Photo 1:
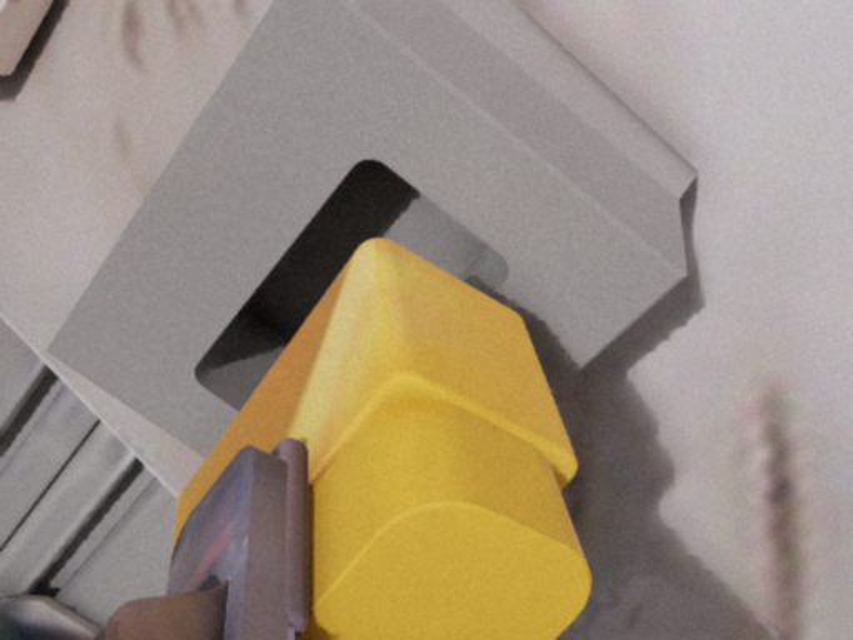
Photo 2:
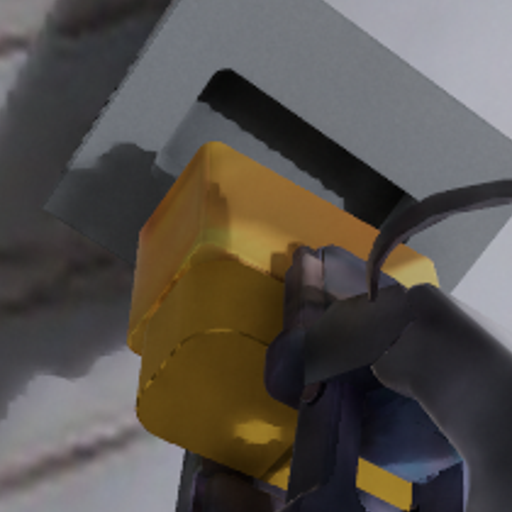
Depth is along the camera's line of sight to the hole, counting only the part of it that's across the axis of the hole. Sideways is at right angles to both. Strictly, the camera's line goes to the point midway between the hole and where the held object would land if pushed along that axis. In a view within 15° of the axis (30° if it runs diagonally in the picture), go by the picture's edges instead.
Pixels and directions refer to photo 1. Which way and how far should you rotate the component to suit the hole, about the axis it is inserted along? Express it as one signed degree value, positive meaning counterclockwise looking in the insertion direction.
-2°
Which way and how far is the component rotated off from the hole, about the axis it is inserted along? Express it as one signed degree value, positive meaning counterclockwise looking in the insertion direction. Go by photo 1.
+2°
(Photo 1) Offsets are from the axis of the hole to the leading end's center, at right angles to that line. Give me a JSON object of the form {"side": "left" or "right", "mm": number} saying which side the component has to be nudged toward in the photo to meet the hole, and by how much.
{"side": "left", "mm": 7}
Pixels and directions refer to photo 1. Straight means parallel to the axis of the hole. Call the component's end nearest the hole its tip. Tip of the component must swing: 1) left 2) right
2
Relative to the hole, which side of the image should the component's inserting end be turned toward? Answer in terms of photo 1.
Right
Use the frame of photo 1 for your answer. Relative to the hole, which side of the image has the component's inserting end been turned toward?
Left
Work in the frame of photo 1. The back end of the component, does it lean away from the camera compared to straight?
No
